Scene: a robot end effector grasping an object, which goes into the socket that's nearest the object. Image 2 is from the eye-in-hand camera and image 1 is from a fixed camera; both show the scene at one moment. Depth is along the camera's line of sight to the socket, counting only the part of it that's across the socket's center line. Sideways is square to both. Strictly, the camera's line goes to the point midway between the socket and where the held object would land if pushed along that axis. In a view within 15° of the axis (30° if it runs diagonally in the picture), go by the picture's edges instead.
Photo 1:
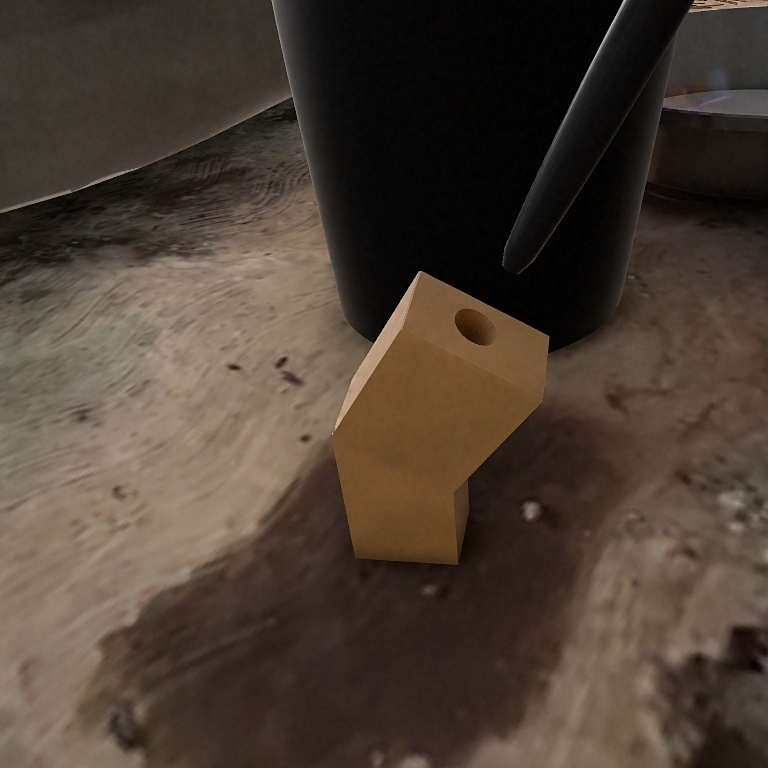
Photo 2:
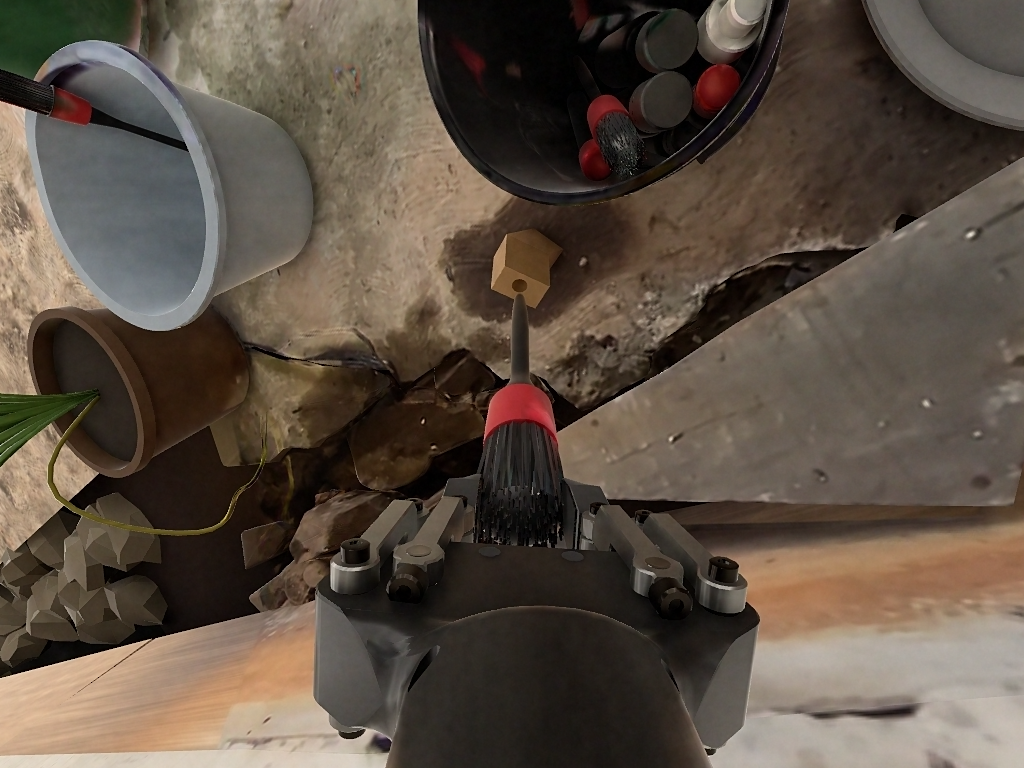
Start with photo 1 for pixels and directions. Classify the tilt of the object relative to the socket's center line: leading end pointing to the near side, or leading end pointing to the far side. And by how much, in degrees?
9° to the near side
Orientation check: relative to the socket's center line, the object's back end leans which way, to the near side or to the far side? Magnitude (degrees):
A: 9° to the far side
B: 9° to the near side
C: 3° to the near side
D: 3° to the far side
A
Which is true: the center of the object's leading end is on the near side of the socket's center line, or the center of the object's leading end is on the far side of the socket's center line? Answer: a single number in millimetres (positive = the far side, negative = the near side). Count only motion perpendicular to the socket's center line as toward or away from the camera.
2.2
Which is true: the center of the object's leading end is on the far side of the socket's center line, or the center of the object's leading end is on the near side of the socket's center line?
Far side
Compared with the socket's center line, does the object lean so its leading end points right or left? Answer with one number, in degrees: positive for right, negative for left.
7
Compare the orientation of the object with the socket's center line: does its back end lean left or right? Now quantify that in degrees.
7° left
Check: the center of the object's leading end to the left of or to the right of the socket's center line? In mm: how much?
1.6 mm left
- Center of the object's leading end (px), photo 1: [511, 268]
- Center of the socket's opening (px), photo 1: [475, 326]
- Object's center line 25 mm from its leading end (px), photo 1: [567, 166]
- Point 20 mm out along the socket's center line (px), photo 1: [520, 268]
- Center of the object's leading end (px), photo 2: [519, 296]
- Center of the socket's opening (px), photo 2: [519, 285]
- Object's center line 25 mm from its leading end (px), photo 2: [519, 310]
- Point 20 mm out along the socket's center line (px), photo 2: [519, 301]
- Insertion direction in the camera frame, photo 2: [0.02, -0.68, 0.73]
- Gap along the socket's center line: 17.1 mm
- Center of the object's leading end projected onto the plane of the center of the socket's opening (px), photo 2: [520, 282]
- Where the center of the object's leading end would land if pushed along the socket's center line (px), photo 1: [473, 318]
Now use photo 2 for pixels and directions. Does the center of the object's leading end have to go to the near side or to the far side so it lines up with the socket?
Far side
